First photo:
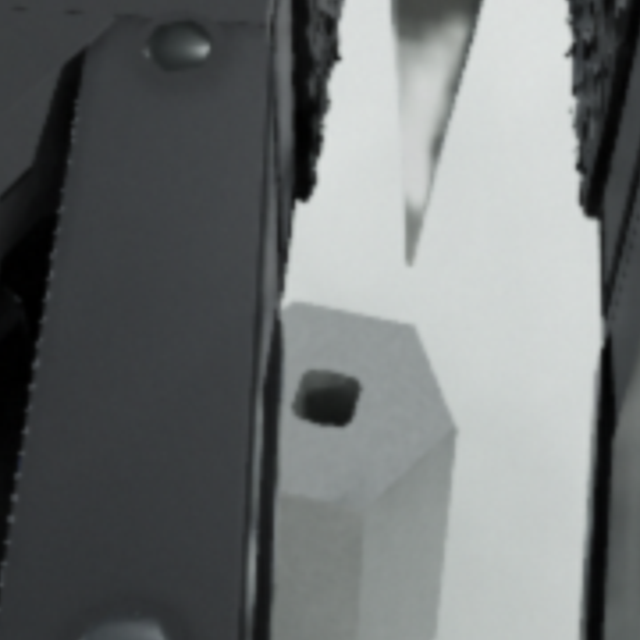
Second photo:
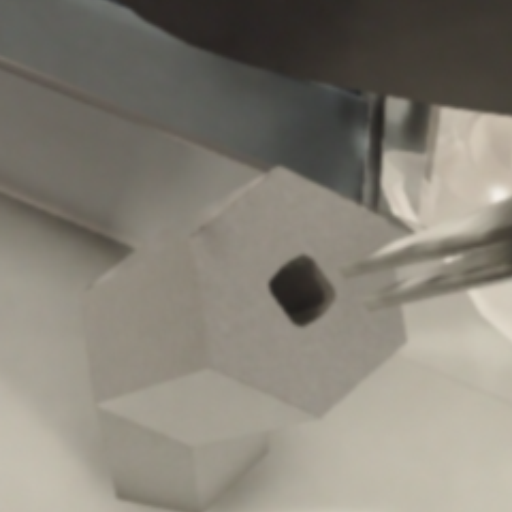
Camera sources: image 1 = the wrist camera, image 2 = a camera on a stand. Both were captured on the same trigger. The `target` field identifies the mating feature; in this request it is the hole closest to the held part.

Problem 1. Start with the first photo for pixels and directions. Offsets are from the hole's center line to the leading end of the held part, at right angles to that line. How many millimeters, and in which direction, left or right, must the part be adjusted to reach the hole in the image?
9.8 mm, left

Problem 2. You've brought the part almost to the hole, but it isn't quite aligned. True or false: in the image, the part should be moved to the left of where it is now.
True

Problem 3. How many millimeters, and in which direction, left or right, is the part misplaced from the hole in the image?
9.8 mm, right

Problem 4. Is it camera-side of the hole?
Yes.

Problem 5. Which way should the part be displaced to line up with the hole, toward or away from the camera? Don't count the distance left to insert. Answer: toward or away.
away
